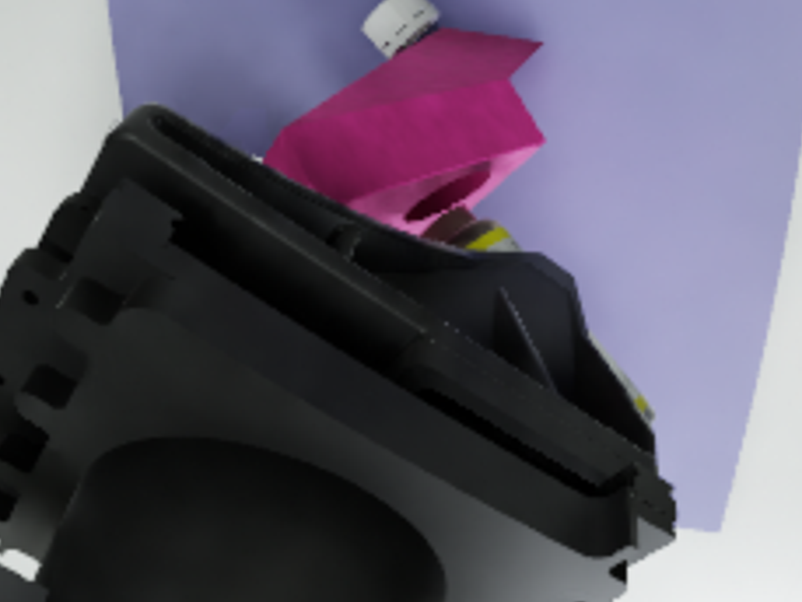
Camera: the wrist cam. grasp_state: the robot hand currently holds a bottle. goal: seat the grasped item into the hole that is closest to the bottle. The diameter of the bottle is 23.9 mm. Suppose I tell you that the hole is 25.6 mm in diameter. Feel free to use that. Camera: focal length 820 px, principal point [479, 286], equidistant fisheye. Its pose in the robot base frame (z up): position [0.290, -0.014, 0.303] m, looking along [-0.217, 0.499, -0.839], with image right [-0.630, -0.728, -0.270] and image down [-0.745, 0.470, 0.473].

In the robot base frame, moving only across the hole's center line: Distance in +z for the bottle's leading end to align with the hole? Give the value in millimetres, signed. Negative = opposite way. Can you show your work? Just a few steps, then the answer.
Move right ≈ 5.1 mm, along [-0.18, -0.87, -0.46]
Move away from the camera ≈ 6.3 mm, along [-0.32, 0.50, -0.81]
z: 5.1 × -0.46 + 6.3 × -0.81 = -7.4 mm
Answer: -7.4
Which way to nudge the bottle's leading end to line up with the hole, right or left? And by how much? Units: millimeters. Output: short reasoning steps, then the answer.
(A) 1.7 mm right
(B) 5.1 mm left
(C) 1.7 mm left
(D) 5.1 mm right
Leading end at [440, 225], hole at [447, 197]
Gap along the axis ≈ 6.9 mm
Pushed straight in, it lands at [427, 201]
Its miss has a component of 20.1 px left
Scale that way ≈ 3.93 px/mm
Offset = 20.1 / 3.93 = 5.1 mm
Answer: D
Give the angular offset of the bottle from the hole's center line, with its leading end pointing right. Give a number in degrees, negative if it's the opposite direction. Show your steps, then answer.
Leading end at [440, 225]
10 mm back along its center line: [465, 256]
If it were straight, that would be at [459, 260]
The difference has a component of 6.9 px right
At about 4.05 px/mm, that's 6.9 / 4.05 = 1.7 mm
Its back end leans asin(1.7 / 10) = 10° that way, so its leading end points left
Answer: -10
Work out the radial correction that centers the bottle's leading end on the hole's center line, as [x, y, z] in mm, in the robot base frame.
[-3.0, -1.3, -7.4]
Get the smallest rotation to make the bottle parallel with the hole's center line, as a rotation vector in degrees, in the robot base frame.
[-4, 3, -9]
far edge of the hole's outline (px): [452, 206]
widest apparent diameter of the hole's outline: 99 px
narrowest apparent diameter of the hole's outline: 22 px
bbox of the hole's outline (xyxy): [403, 170, 491, 222]
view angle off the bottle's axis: 76°
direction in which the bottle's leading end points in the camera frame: [-0.62, -0.77, 0.16]
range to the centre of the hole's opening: 21.2 cm
